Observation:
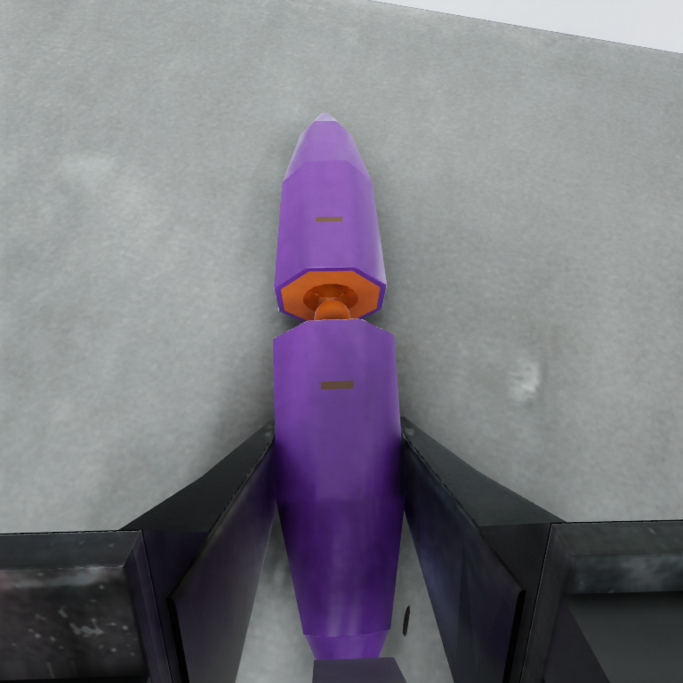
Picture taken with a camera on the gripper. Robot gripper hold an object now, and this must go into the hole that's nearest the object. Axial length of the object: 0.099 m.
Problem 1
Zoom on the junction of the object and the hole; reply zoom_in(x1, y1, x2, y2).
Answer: zoom_in(220, 230, 420, 430)
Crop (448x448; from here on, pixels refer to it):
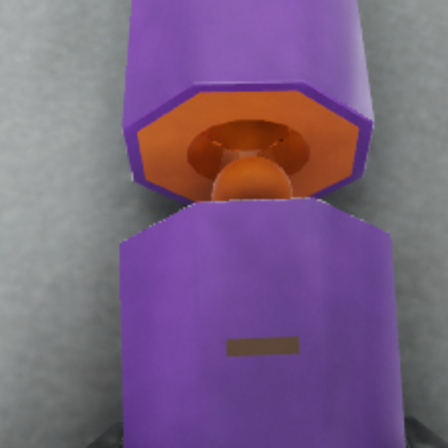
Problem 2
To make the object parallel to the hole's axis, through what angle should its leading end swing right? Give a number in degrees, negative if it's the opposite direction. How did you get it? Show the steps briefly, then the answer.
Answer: Leading end at x=250, y=161
30 mm back along its center line: x=260, y=369
If it were straight, that would be at x=257, y=368
The difference has a component of 2.7 px right
At about 8.01 px/mm, that's 2.7 / 8.01 = 0.3 mm
Its back end leans asin(0.3 / 30) = 1° that way, so its leading end points left
Answer: +1
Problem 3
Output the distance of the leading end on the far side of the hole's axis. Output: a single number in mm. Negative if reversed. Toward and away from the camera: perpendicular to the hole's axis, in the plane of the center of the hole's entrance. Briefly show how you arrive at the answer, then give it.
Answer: Leading end at x=250, y=161, hole at x=248, y=153
Gap along the axis ≈ 2.5 mm
Pushed straight in, it lands at x=250, y=146
Its miss has a component of 7.0 px closer to the camera
Scale that way ≈ 3.78 px/mm
Offset = 7.0 / 3.78 = 1.9 mm
Answer: -1.9
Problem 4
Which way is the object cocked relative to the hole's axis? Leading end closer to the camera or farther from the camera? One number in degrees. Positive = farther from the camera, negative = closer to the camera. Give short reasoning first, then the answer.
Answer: If it were straight, the object would be seen about 59° from end-on
It's seen about 60° from end-on
Its back end leans 60 - 59 = 1° farther from the camera, so its leading end points closer to the camera
Answer: -1
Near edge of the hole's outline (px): x=247, y=120
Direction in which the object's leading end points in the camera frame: [-0.05, -0.90, 0.43]
